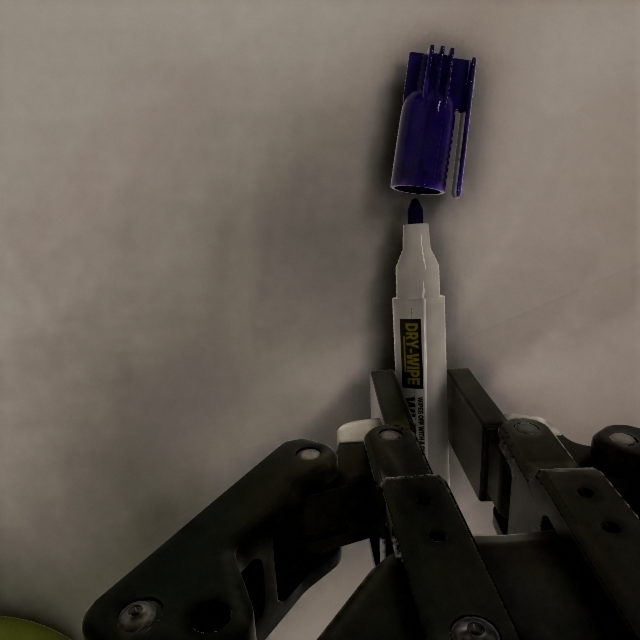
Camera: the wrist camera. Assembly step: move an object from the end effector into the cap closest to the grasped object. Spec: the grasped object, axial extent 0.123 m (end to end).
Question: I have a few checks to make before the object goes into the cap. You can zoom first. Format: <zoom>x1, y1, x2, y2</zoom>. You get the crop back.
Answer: <zoom>370, 170, 490, 290</zoom>
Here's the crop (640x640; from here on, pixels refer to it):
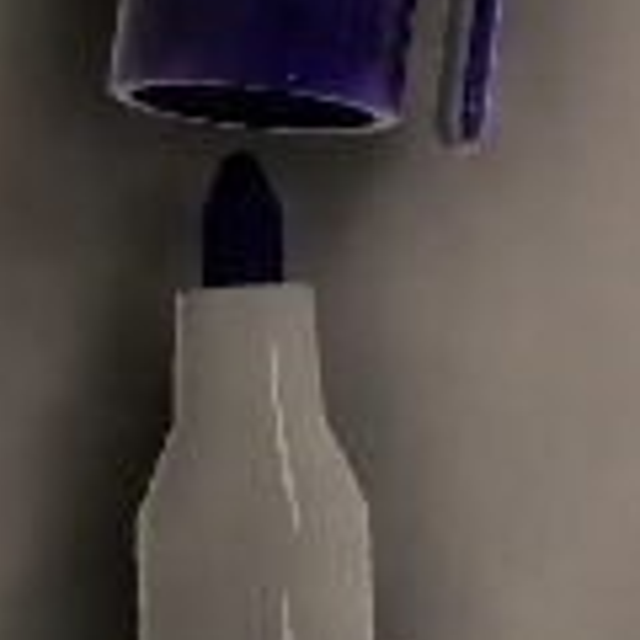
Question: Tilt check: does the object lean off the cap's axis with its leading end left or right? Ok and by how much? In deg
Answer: left, 10°
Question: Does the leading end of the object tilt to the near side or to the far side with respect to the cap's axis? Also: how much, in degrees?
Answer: near side, 2°
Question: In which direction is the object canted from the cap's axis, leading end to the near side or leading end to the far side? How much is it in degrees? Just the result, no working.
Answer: near side, 2°
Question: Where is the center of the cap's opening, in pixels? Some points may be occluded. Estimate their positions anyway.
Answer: (252, 106)
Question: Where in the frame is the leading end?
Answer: (238, 149)
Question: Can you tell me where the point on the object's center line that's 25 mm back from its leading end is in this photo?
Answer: (255, 613)
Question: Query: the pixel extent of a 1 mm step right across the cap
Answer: 18.8
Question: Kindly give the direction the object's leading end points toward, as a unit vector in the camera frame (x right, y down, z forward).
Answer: [-0.05, -0.99, -0.10]
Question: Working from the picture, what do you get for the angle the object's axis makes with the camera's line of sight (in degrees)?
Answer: 84°
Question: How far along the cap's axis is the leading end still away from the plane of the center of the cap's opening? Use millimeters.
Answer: 2.3 mm
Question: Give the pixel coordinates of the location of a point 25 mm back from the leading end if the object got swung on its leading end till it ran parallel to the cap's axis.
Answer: (172, 610)
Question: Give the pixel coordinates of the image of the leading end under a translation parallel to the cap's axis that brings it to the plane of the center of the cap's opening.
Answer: (245, 105)
